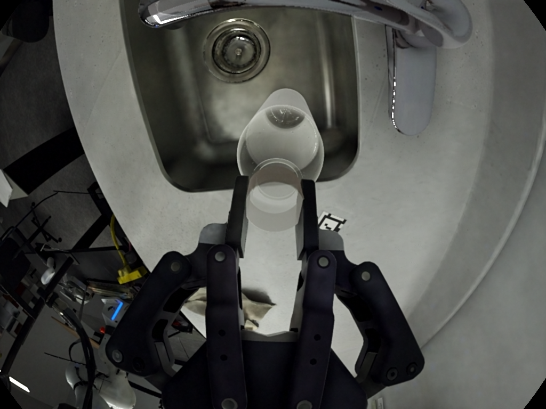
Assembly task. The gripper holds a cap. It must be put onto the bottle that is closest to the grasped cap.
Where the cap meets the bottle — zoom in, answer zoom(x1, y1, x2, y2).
zoom(210, 110, 320, 220)
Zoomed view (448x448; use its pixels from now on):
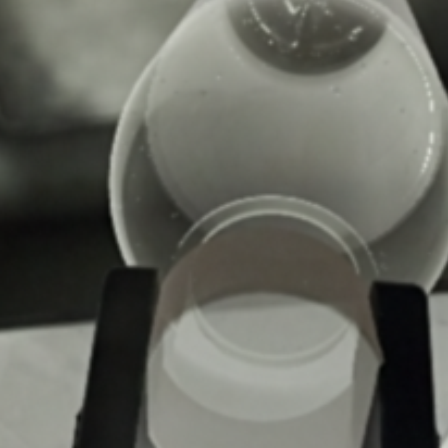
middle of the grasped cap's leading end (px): [263, 329]
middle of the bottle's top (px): [272, 300]
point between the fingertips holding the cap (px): [264, 316]
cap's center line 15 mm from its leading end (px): [263, 390]
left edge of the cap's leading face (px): [152, 319]
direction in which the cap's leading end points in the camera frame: [0.00, -0.53, 0.85]
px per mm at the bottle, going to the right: 6.5
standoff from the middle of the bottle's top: 18 mm
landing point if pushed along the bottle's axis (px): [271, 266]
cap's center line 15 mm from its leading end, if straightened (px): [254, 394]

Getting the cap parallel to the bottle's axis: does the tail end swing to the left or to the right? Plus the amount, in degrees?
left, 4 degrees

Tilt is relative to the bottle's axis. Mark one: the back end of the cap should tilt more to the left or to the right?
left

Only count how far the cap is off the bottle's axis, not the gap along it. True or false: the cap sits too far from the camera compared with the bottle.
False

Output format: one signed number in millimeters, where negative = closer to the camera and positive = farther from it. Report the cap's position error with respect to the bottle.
-6

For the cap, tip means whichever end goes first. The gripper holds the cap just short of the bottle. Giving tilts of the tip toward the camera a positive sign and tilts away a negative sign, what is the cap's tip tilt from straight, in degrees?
-3°

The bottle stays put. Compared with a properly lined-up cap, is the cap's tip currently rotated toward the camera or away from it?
The tip is rotated 3° away from the camera.
